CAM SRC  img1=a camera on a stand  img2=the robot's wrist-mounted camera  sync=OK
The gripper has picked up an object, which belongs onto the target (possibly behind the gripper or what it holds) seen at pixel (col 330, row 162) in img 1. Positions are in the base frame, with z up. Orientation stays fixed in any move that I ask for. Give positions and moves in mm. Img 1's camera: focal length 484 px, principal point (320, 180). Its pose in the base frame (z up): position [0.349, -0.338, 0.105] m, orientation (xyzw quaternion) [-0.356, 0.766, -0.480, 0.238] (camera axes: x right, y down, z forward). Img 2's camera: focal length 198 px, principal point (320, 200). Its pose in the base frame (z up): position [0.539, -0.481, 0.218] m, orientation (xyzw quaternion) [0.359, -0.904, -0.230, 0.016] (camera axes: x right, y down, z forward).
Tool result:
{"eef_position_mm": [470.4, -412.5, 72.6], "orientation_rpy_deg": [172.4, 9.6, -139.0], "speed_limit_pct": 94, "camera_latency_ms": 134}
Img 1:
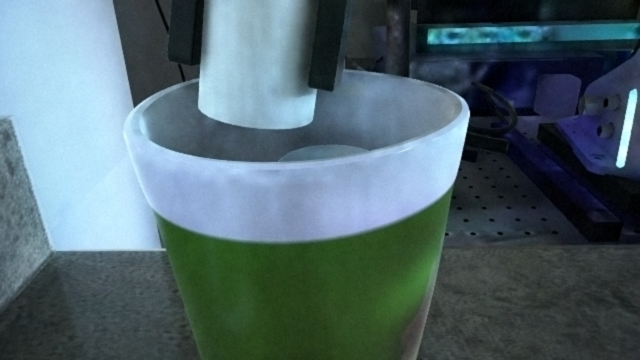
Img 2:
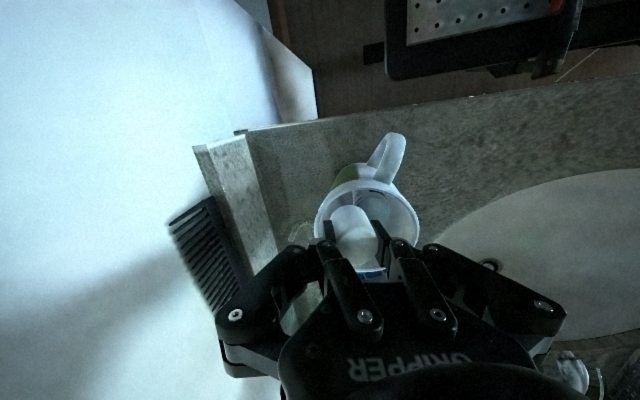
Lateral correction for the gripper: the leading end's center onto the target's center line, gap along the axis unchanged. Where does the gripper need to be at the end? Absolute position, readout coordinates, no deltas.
[454.9, -428.3, 72.6]
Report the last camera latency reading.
134 ms
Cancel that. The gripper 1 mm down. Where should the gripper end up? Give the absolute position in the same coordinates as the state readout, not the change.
[470.4, -412.5, 71.6]
